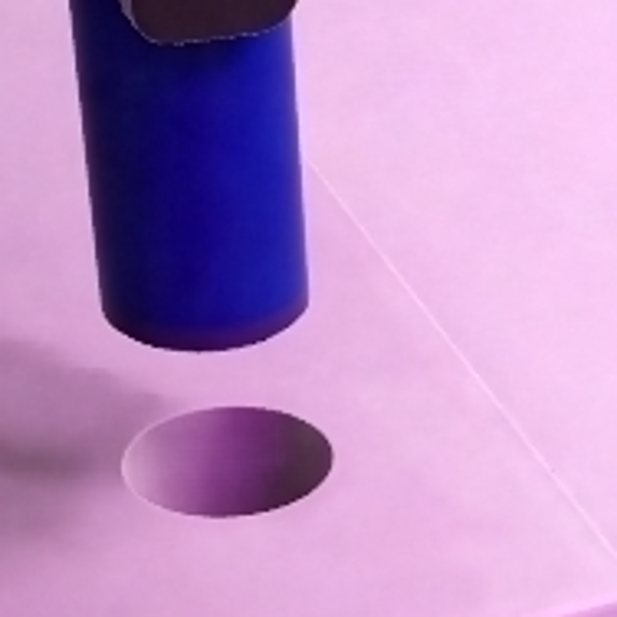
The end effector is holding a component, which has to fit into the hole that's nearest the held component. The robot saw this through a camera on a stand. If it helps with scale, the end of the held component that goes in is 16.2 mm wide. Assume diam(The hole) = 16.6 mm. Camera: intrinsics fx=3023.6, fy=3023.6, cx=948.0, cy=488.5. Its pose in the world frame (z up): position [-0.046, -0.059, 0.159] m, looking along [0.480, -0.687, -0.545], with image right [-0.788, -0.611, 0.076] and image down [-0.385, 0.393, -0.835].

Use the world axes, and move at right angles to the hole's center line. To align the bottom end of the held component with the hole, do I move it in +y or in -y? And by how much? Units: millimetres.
3 mm -y
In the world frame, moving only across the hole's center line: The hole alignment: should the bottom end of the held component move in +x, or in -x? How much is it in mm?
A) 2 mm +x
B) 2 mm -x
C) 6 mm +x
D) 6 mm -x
A
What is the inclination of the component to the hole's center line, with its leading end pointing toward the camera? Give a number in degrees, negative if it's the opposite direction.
-0.1
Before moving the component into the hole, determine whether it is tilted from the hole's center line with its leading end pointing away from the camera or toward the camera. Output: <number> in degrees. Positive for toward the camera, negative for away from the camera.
-0.1
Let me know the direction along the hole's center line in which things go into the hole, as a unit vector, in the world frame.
[0.00, 0.00, -1.00]
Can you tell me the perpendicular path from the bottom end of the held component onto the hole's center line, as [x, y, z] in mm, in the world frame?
[2.1, -2.9, 0.0]
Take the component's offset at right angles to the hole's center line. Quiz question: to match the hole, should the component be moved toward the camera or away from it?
Away from it
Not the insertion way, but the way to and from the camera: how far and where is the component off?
3 mm too close to the camera
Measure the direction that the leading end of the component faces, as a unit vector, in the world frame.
[0.00, -0.01, -1.00]
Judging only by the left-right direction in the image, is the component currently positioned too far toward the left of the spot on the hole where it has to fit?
Yes
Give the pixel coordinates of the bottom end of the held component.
(206, 303)
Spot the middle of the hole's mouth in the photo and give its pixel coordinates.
(228, 459)
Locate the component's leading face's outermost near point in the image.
(209, 356)
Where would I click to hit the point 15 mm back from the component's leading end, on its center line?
(193, 133)
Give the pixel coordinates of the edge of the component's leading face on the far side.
(203, 254)
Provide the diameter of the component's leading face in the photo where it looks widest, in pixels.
209
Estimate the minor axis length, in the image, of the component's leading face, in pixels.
101
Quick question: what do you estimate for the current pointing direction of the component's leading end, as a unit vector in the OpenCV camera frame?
[-0.07, 0.83, 0.55]
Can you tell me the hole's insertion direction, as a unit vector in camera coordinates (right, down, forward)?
[-0.08, 0.83, 0.55]
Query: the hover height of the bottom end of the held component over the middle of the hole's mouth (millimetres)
17
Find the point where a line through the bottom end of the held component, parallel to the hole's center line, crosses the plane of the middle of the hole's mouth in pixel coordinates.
(218, 482)
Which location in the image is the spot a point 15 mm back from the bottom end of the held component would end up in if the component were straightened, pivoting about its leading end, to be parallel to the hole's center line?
(194, 132)
